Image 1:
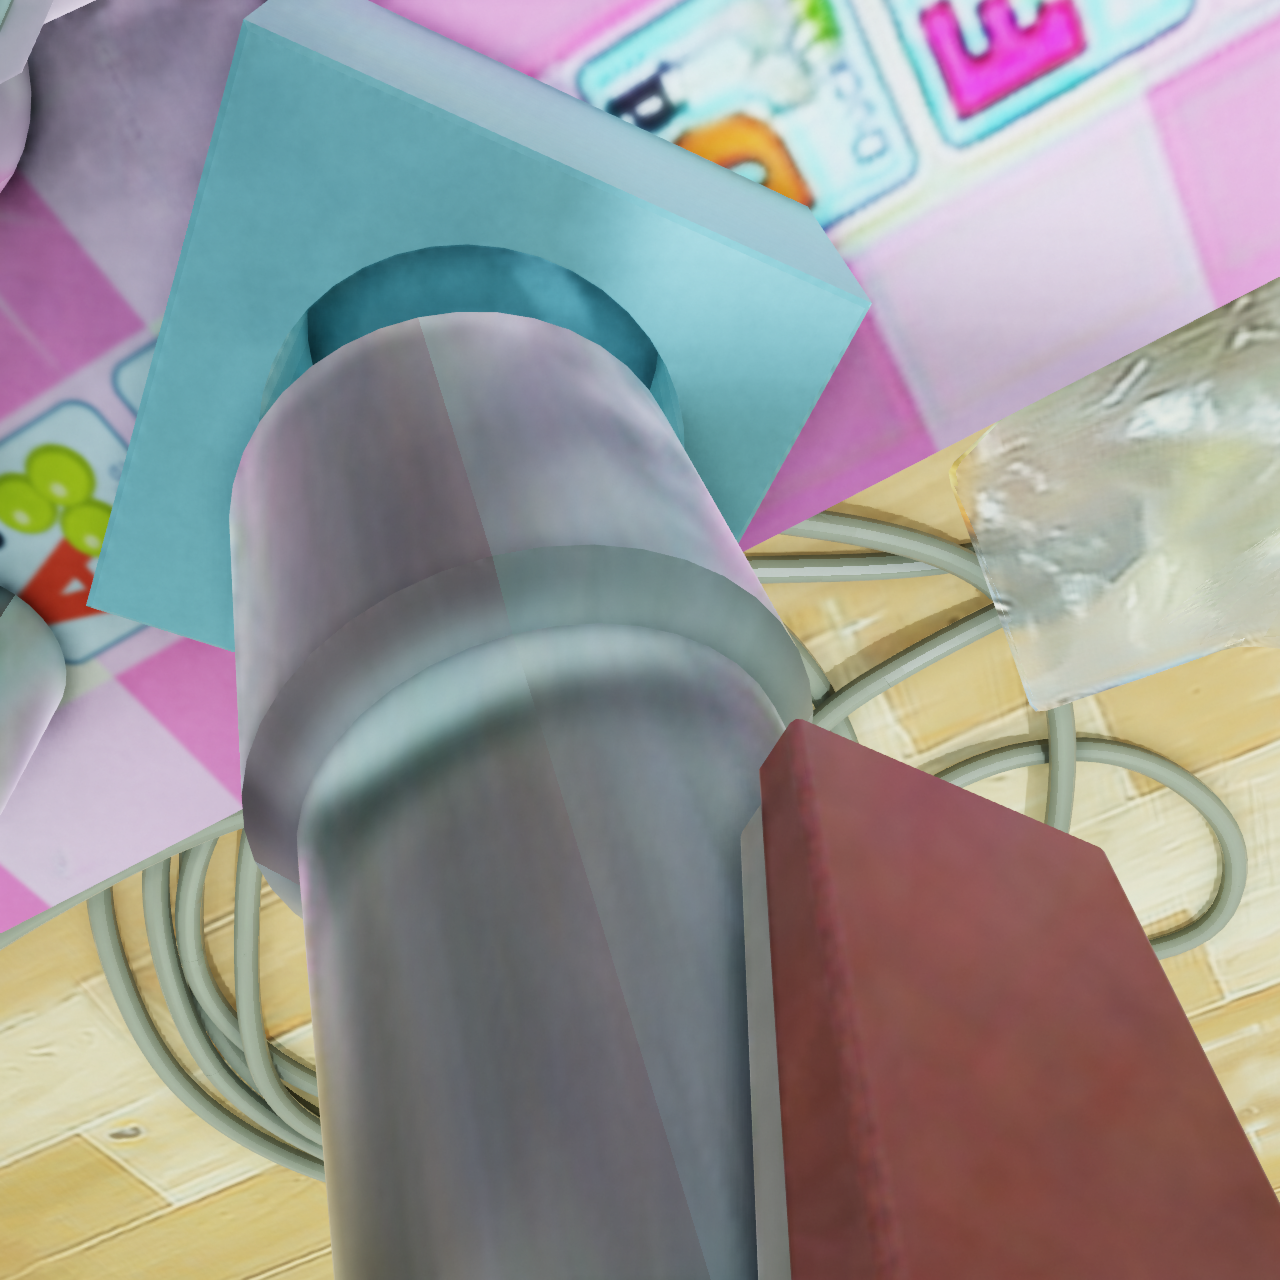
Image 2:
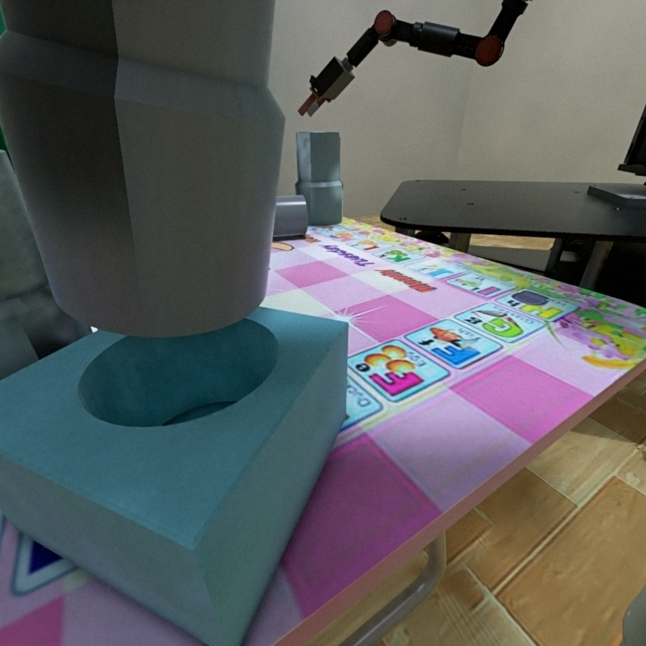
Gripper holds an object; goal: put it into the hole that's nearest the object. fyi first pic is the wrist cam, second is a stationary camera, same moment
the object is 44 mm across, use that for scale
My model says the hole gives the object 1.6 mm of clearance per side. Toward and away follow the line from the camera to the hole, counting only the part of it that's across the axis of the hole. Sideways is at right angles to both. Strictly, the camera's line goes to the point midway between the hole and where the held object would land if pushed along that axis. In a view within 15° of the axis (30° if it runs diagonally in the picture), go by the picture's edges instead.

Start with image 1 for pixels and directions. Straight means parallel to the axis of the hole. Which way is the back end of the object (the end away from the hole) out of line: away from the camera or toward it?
Away from the camera
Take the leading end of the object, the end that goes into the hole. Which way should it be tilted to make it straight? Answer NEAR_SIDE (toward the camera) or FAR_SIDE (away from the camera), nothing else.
FAR_SIDE
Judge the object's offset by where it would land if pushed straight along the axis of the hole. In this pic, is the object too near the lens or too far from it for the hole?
Too near
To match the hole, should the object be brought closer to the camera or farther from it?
Farther
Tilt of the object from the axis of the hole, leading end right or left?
Left
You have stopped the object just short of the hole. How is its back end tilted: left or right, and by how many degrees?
Right, 12°
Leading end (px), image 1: (465, 523)
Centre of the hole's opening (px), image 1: (475, 456)
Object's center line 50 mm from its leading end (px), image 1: (582, 920)
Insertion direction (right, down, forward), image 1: [-0.07, -0.55, 0.84]
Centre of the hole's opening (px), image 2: (186, 357)
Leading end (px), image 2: (171, 278)
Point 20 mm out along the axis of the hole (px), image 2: (168, 284)
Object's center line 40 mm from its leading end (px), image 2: (155, 65)
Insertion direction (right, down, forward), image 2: [0.01, 0.87, 0.49]
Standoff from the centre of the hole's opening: 21 mm
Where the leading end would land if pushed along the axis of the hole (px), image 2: (189, 352)
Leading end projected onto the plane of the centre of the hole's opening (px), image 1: (474, 436)
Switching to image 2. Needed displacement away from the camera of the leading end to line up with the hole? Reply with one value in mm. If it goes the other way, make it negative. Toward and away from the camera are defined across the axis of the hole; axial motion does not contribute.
-2
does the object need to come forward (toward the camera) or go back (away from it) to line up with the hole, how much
forward, 2 mm
